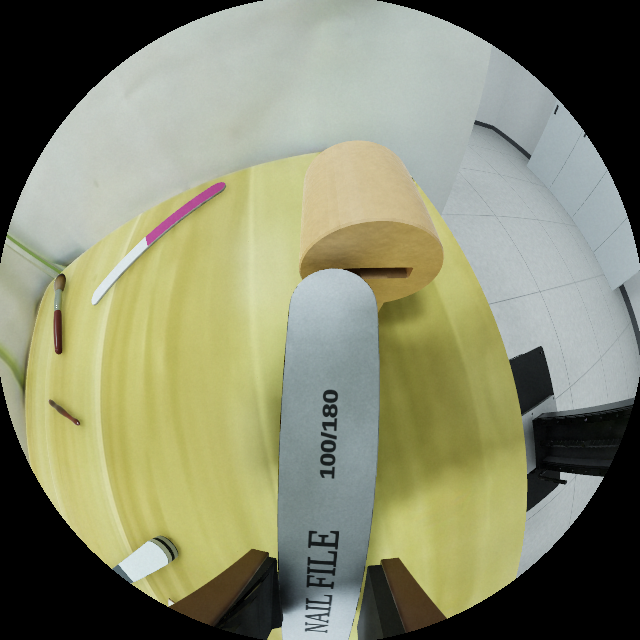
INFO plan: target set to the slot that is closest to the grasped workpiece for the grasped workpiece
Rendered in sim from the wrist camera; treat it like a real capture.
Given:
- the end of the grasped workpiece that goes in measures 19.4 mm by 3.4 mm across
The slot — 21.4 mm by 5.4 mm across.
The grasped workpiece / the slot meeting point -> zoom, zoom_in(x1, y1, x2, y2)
zoom_in(190, 150, 550, 510)
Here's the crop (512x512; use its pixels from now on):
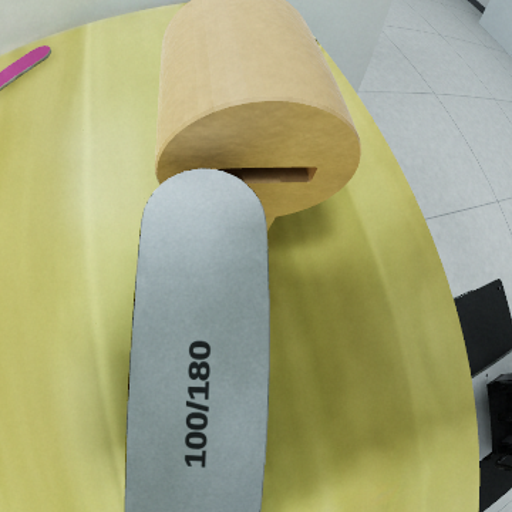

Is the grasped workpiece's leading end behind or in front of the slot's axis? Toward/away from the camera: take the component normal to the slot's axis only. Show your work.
Leading end at (204, 173), slot at (260, 175)
Gap along the axis ≈ 2.4 mm
Pushed straight in, it lands at (203, 161)
Its miss has a component of 18.9 px toward the viewer
Scale that way ≈ 3.1 px/mm
Offset = 18.9 / 3.1 = 6.1 mm
So: In front

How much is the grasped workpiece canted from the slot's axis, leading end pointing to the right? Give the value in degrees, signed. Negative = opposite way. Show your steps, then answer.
Leading end at (204, 173)
50 mm back along its center line: (193, 490)
If it were straight, that would be at (212, 493)
The difference has a component of 18.9 px to the left
At about 7.05 px/mm, that's 18.9 / 7.05 = 2.7 mm
Its tail end leans asin(2.7 / 50) = 3° that way, so its leading end points to the right
So: 3

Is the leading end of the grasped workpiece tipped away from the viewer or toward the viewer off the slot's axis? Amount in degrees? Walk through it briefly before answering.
If it were straight, the grasped workpiece would be seen about 56° from end-on
It's seen about 57° from end-on
Its tail end leans 57 - 56 = 1° away from the viewer, so its leading end points toward the viewer
So: 1 degree toward

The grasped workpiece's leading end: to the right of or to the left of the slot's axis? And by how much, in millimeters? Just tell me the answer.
9.9 mm left

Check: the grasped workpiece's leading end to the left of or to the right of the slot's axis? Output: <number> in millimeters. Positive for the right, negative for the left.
-9.9

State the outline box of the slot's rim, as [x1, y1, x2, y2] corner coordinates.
[203, 167, 318, 185]

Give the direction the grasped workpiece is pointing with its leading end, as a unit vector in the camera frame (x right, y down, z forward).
[0.04, -0.94, 0.35]

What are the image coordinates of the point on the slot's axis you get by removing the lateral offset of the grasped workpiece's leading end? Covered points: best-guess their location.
(262, 186)
